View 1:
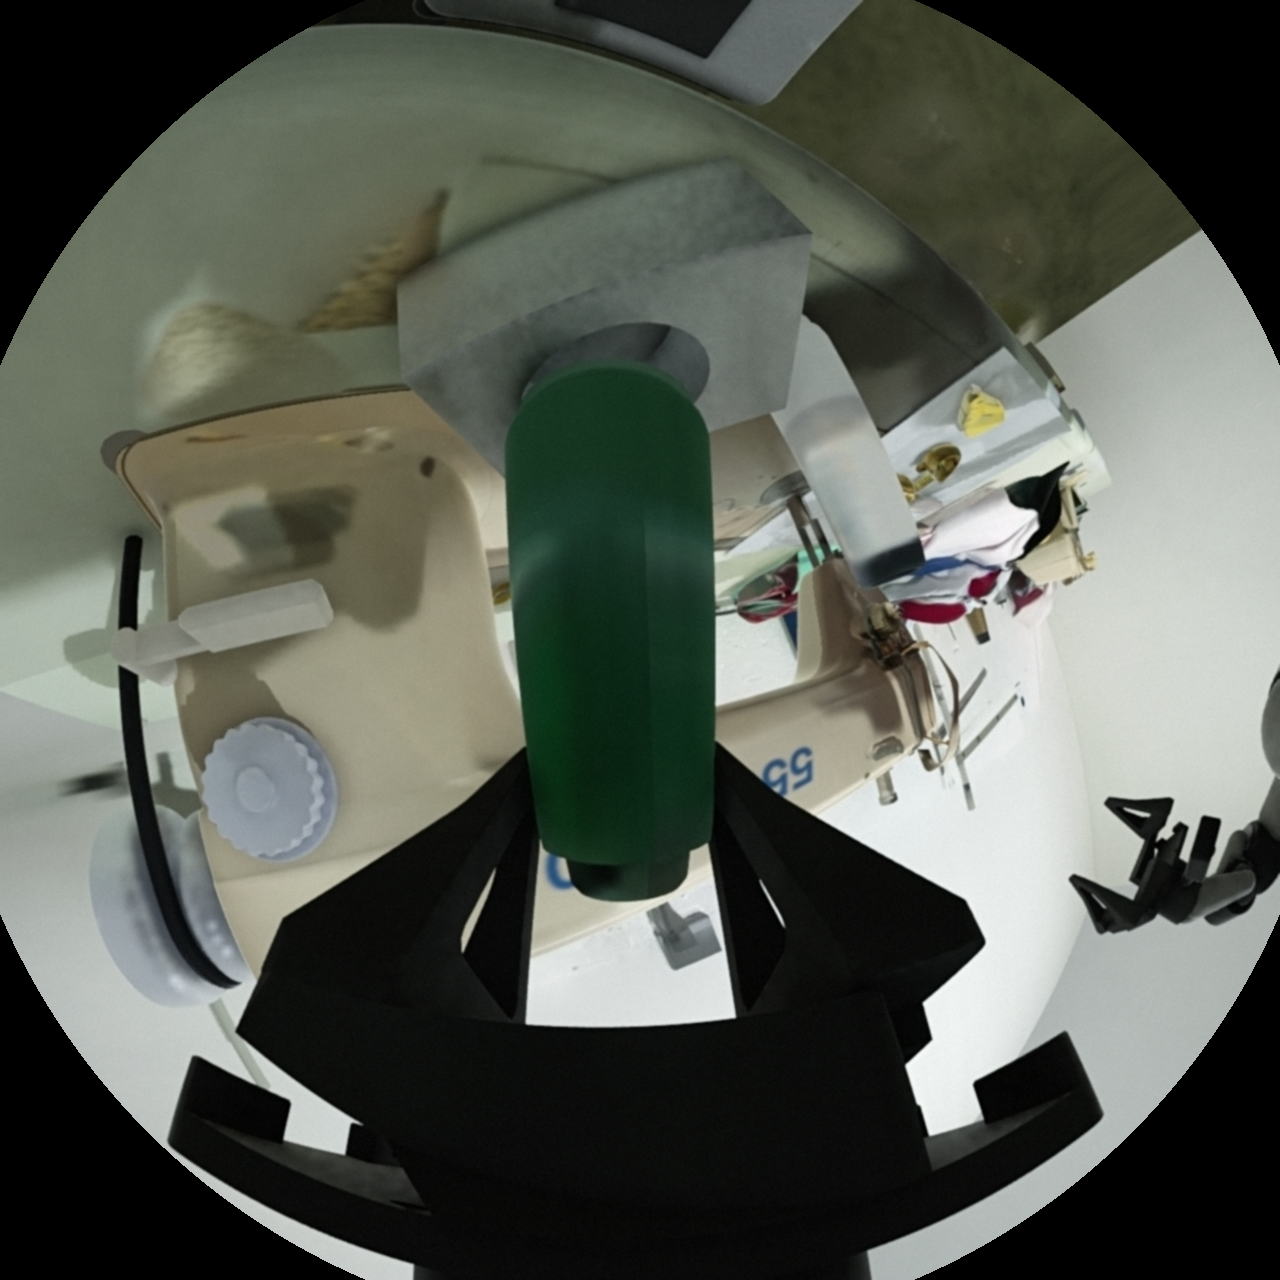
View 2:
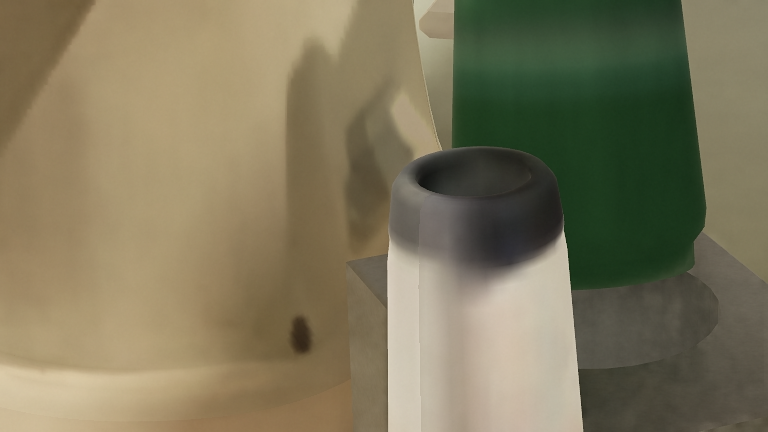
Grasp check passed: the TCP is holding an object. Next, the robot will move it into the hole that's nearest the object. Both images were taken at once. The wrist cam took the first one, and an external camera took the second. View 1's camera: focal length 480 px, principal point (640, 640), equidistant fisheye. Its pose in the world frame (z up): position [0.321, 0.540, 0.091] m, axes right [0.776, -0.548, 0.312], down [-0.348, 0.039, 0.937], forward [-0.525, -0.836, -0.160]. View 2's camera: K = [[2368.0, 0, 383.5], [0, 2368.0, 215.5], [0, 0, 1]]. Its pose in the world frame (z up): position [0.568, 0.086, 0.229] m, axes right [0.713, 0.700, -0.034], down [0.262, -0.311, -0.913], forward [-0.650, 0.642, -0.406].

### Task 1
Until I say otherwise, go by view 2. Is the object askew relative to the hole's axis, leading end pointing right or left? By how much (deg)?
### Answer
3° right

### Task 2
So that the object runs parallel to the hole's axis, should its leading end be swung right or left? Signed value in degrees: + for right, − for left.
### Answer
-3

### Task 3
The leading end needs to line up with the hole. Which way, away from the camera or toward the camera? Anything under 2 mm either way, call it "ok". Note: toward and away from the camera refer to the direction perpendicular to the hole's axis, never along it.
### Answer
toward

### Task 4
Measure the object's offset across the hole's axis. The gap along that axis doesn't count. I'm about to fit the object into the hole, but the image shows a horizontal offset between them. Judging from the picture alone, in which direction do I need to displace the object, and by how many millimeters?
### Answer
Right, 1.5 mm.

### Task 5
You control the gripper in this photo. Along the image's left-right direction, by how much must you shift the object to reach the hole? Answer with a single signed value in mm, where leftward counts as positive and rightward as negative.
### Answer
-1.5 mm

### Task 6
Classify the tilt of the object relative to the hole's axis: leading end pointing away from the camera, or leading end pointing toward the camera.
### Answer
toward

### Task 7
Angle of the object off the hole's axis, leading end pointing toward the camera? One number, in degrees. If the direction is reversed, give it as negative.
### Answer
+15
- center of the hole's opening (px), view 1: (617, 395)
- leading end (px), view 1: (606, 418)
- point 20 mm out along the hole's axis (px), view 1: (639, 449)
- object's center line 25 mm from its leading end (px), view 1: (609, 495)
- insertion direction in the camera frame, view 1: [-0.31, -0.94, 0.16]
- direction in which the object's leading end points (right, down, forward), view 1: [-0.06, -0.98, 0.18]
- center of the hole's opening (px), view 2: (587, 307)
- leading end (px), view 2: (580, 268)
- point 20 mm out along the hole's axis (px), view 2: (587, 222)
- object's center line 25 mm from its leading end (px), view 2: (574, 152)
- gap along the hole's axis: 6.9 mm
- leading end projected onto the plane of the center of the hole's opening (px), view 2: (580, 296)
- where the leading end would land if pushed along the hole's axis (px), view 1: (599, 400)

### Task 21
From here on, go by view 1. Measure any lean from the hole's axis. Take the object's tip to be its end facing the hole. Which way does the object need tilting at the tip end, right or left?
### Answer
Left

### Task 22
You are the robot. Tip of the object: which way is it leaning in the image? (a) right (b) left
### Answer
a
